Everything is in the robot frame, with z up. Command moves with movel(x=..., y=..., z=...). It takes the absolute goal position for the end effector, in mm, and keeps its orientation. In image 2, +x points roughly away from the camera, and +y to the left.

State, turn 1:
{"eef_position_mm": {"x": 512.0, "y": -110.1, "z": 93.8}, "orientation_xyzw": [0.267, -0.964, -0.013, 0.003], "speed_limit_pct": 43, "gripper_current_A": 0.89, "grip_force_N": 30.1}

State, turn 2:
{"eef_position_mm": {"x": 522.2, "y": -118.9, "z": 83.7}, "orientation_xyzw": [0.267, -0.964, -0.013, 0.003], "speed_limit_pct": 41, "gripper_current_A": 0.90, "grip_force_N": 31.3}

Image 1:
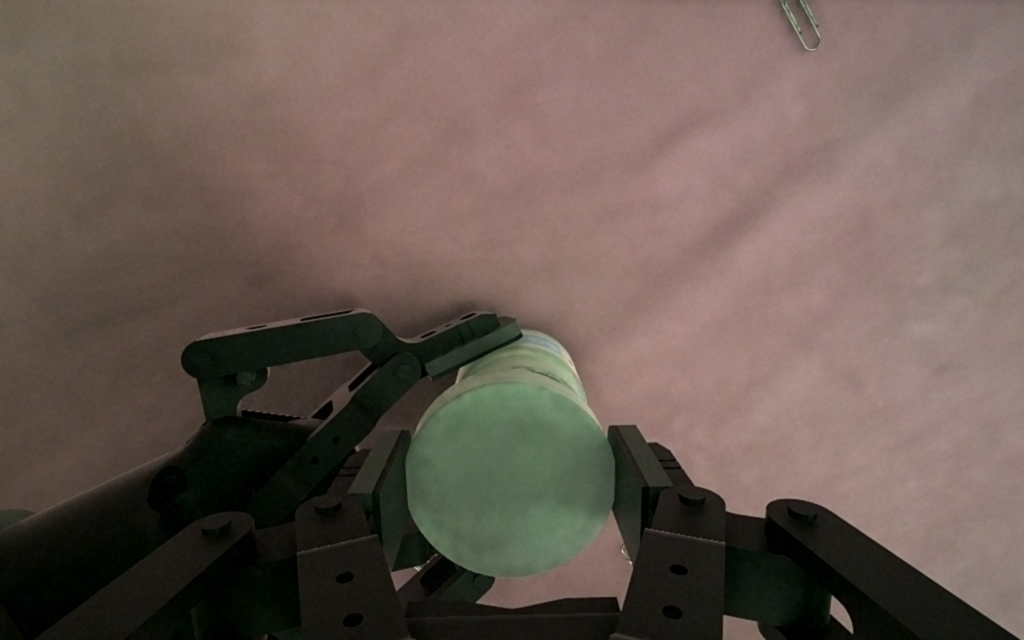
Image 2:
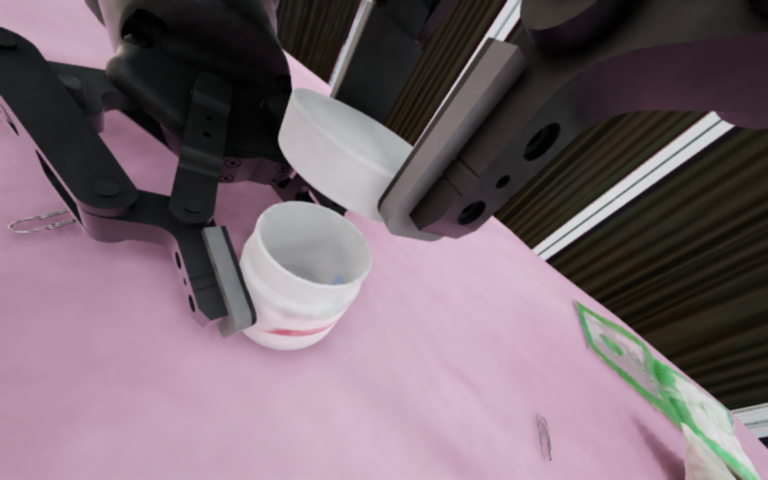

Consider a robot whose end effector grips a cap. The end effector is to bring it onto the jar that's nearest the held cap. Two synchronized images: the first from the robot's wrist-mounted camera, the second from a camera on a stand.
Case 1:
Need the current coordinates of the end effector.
{"x": 522.2, "y": -118.9, "z": 83.7}

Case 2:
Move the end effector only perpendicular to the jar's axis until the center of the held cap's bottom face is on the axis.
movel(x=517.2, y=-116.9, z=83.7)

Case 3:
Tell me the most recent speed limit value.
41%

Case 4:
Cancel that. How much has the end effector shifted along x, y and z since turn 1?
{"x": 10.2, "y": -8.8, "z": -10.1}
